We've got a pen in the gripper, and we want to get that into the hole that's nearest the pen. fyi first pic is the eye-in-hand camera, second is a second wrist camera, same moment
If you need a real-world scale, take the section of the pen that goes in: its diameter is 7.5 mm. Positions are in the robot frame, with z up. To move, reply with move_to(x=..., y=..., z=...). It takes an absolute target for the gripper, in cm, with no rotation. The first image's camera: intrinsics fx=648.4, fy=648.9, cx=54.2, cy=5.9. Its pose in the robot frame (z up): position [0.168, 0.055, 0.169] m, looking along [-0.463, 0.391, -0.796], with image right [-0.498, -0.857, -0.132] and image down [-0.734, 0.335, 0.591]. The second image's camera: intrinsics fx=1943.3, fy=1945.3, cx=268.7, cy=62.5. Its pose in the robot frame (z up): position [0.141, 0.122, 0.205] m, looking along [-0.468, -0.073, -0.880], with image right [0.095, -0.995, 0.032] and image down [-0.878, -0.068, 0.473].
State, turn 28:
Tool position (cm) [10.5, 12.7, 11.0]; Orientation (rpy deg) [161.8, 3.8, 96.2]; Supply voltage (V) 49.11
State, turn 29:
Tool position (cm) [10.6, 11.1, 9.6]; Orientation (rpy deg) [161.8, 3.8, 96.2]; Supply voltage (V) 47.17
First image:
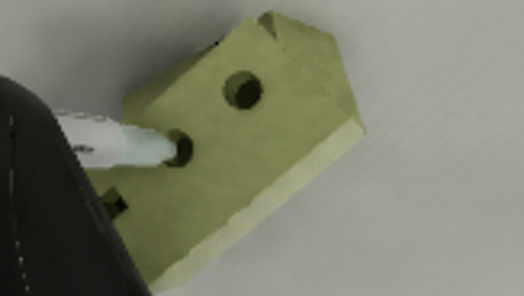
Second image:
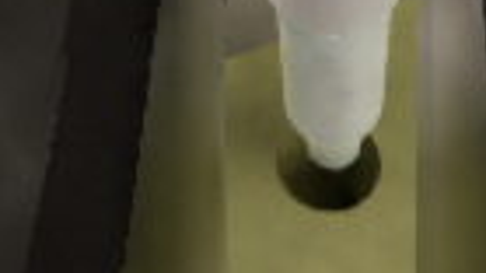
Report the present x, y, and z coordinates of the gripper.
[10.6, 11.1, 9.6]

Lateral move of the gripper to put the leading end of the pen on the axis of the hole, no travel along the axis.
move_to(x=10.6, y=11.1, z=9.6)

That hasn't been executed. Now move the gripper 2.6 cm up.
move_to(x=10.6, y=11.1, z=12.2)
